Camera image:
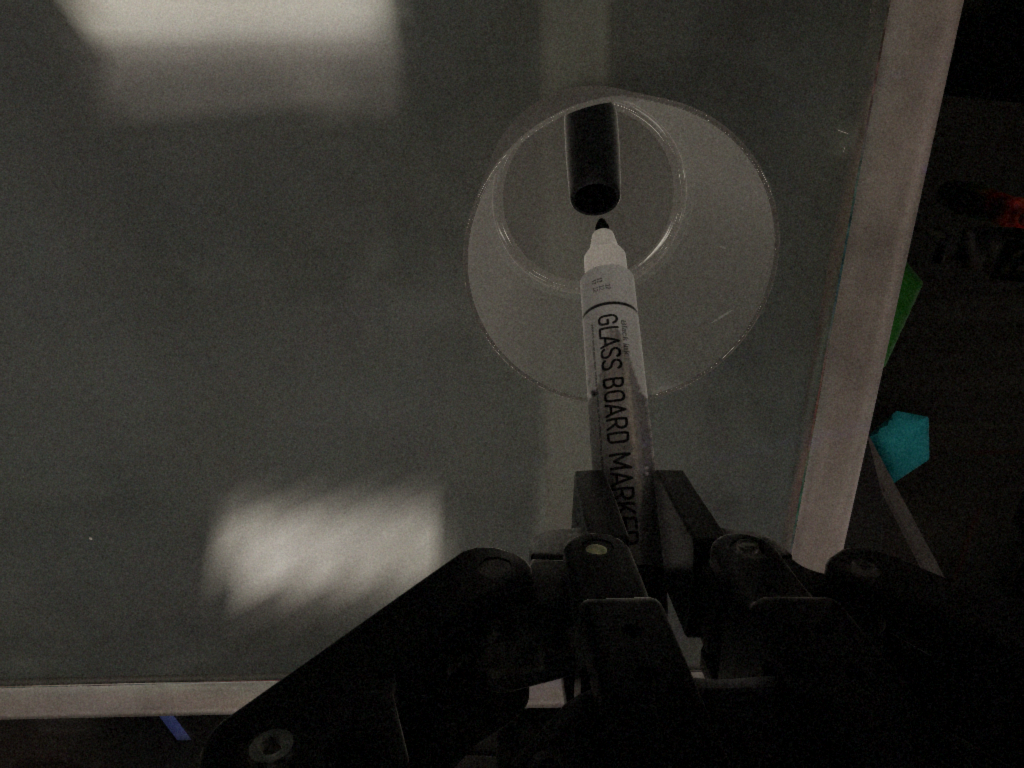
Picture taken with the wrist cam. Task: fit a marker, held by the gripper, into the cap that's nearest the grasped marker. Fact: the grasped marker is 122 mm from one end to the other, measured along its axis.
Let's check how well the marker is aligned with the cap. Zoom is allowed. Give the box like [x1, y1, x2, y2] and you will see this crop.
[540, 160, 670, 290]
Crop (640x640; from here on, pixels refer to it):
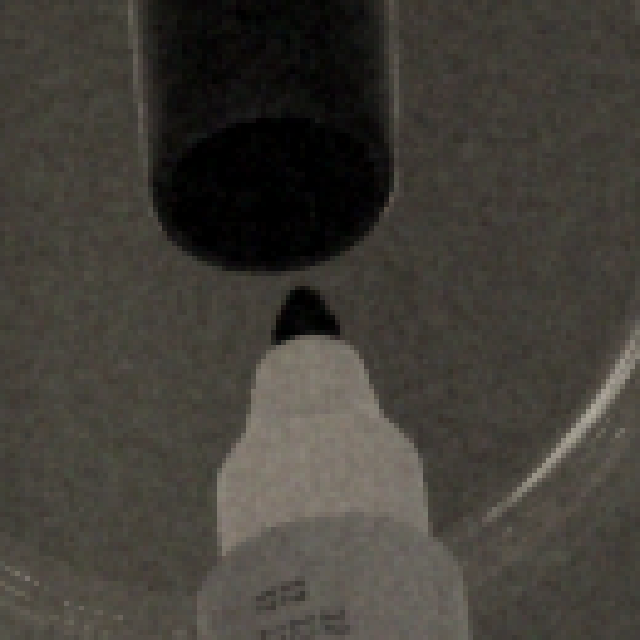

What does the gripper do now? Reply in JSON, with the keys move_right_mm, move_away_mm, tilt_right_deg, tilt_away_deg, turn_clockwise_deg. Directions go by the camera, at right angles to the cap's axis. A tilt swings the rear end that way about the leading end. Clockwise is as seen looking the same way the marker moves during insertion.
{"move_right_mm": -1.5, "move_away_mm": 0.6, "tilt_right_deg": -1, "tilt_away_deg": 1, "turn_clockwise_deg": 0}

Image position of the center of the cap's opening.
(272, 192)

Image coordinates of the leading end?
(302, 292)

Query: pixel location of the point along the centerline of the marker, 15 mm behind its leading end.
(318, 478)

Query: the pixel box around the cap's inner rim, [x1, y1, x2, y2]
[167, 115, 377, 263]

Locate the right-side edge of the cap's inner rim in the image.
(377, 181)

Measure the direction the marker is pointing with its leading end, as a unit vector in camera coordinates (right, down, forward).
[0.00, -0.87, 0.50]

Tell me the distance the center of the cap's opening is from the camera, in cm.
22.9 cm

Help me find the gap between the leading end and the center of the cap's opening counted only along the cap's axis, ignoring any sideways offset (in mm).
9.1

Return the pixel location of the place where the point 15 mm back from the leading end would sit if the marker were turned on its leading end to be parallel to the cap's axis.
(314, 482)

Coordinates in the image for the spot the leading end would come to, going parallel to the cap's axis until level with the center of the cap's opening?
(295, 183)
